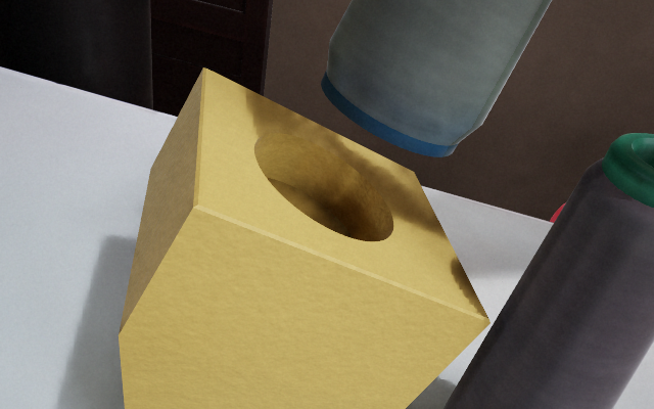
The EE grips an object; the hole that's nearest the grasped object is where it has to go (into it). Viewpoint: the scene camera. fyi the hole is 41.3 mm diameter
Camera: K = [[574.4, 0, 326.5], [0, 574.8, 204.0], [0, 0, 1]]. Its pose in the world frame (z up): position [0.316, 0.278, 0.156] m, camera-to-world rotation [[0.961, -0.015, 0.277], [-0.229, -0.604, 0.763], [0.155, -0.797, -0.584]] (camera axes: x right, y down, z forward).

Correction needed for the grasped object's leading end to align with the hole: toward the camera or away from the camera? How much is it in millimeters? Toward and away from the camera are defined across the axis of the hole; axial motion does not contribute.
away, 2.8 mm
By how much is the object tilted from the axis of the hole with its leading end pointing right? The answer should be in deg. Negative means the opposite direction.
6
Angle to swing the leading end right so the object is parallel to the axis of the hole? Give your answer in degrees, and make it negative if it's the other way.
-6
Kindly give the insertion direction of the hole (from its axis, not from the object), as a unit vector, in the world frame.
[-0.40, 0.00, -0.92]
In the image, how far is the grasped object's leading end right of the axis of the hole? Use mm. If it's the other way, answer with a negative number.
2.4
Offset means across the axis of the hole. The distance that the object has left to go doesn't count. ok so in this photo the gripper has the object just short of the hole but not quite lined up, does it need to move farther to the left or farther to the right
farther to the left
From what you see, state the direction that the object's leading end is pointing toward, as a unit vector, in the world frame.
[-0.28, -0.01, -0.96]
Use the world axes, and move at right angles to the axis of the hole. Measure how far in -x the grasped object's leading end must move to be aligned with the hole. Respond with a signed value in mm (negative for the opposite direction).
0.5
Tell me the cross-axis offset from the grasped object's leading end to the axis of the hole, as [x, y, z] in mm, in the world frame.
[-0.5, 3.6, 0.2]
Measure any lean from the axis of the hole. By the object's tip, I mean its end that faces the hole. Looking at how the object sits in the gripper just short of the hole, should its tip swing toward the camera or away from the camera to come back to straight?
Its tip should swing 3° toward the camera.
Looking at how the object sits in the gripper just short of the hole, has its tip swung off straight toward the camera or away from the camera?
Its tip has swung 3° away from the camera.
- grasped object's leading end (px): (388, 113)
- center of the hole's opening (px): (326, 184)
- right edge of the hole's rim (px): (393, 231)
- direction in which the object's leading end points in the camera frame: [-0.42, 0.77, 0.47]
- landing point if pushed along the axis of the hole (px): (331, 193)
